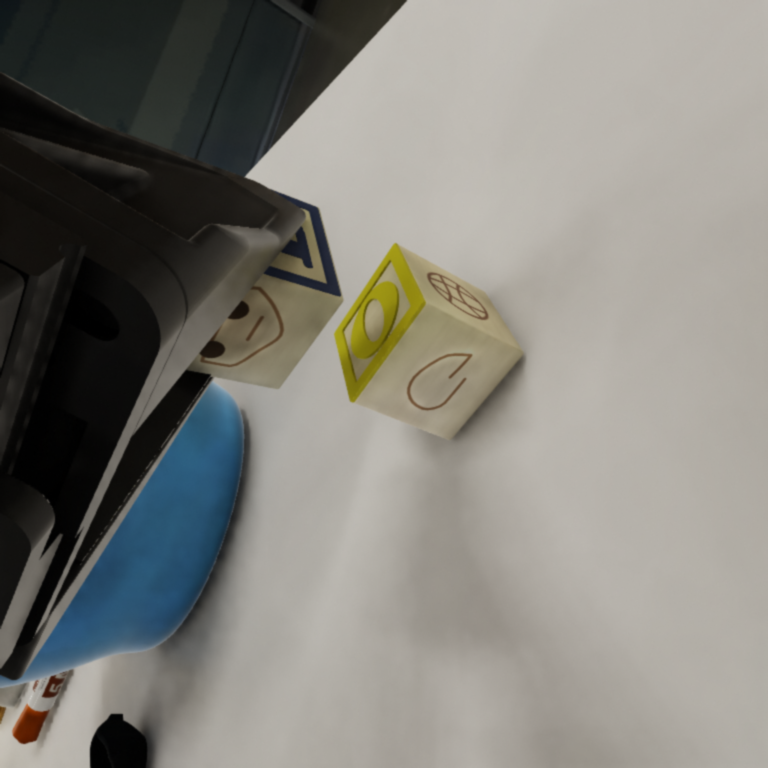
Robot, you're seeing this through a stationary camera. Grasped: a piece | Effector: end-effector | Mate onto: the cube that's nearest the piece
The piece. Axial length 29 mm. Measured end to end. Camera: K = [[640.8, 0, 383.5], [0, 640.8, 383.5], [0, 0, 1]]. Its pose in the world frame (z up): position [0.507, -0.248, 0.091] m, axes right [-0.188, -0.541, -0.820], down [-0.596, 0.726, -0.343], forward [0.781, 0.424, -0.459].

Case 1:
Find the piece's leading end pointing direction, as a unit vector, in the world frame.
[0.17, -0.07, -0.98]
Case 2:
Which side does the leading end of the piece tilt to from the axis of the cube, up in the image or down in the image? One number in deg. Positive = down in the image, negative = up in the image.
-7.8
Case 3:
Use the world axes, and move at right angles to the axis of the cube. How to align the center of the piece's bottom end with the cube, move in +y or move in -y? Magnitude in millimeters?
-y, 1.4 mm
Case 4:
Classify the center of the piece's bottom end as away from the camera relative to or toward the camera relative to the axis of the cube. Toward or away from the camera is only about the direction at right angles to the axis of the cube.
toward
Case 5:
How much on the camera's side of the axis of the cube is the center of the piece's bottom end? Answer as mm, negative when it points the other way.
2.6
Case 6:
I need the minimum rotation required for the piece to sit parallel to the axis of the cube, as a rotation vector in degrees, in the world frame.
[4, 10, 0]
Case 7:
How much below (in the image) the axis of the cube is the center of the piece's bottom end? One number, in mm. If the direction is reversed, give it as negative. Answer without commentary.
2.7
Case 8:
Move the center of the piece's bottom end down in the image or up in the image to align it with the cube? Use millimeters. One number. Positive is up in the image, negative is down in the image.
2.7
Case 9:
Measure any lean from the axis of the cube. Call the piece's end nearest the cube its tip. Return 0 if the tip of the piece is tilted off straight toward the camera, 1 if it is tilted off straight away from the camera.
1
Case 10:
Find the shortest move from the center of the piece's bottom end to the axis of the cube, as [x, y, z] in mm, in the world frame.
[3.5, -1.4, 0.0]
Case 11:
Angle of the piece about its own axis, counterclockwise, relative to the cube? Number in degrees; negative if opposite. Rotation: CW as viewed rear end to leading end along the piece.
-11.6
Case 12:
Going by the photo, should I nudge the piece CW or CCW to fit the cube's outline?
Nudge it 11.6° CCW.
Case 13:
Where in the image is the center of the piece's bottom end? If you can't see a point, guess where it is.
(299,298)
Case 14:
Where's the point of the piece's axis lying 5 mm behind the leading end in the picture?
(278,292)
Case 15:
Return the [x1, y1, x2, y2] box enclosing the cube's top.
[333, 240, 423, 403]
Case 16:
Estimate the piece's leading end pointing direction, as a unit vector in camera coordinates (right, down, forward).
[0.81, 0.18, 0.55]
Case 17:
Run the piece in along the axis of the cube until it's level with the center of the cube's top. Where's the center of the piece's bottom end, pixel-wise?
(372,332)
